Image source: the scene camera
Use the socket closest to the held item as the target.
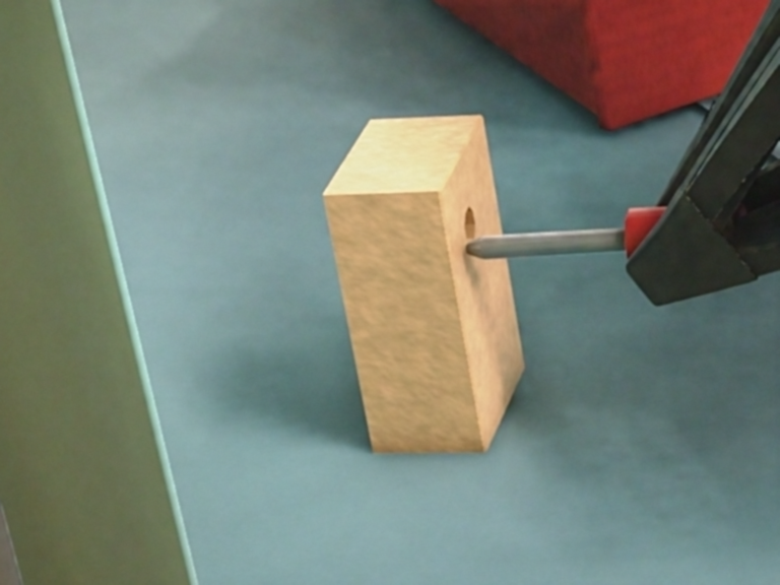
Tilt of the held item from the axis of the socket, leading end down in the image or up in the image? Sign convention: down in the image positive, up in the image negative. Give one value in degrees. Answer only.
1

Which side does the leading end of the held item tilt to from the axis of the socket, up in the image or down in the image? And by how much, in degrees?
1° down

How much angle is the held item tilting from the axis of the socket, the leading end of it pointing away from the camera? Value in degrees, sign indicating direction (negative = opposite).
-3

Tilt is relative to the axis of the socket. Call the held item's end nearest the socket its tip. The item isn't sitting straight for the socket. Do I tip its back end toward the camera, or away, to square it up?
Toward

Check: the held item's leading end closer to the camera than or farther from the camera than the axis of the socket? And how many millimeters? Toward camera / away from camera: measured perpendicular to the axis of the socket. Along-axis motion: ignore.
6.6 mm closer
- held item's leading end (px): (466, 248)
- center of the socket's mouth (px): (469, 225)
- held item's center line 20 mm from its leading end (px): (551, 244)
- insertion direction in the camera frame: [-0.95, 0.02, 0.31]
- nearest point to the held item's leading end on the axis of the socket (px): (473, 225)
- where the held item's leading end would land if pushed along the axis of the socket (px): (462, 249)
